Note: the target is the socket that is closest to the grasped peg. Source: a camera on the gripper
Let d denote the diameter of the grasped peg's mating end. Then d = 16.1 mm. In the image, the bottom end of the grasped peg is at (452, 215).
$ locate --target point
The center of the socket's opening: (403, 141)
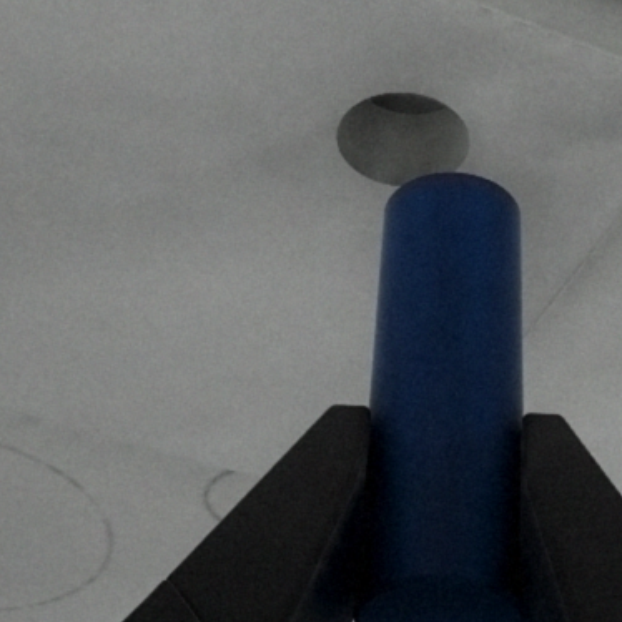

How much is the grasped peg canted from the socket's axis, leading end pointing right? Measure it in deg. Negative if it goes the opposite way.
-1

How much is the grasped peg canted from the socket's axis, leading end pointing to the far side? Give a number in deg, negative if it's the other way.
-1

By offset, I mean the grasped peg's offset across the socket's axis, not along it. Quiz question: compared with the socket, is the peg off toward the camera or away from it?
Toward it

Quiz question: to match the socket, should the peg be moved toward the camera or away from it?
Away from it

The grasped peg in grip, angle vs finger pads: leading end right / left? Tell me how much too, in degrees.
left, 1°

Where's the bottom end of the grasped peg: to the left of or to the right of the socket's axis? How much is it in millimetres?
right, 7 mm

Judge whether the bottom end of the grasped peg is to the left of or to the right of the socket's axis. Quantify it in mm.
right, 7 mm

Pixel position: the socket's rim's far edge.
(400, 187)

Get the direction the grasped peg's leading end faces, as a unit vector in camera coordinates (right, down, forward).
[-0.01, -0.67, 0.75]

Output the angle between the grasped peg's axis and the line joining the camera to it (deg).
49°

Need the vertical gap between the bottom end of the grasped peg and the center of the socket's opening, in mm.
17 mm

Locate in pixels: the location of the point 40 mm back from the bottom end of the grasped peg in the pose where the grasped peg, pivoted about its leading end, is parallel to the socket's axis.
(432, 523)
